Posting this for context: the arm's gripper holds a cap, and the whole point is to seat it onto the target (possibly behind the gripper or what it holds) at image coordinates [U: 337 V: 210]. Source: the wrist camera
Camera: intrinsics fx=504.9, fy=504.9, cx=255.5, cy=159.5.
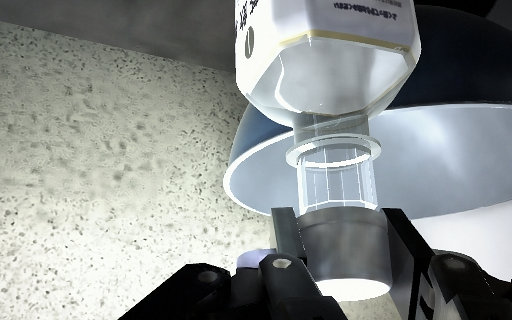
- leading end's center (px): (337, 224)
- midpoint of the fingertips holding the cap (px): (333, 234)
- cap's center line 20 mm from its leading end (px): (343, 285)
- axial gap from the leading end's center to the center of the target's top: 6 mm
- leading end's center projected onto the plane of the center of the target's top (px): (336, 208)
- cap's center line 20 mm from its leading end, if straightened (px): (343, 287)
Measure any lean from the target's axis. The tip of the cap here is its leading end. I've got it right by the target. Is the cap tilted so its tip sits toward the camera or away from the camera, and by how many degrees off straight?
Tip away from the camera, 9°
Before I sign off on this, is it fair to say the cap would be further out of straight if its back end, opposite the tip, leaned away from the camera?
No
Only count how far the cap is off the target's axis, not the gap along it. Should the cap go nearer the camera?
No
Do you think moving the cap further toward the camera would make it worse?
Yes
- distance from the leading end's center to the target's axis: 3 mm
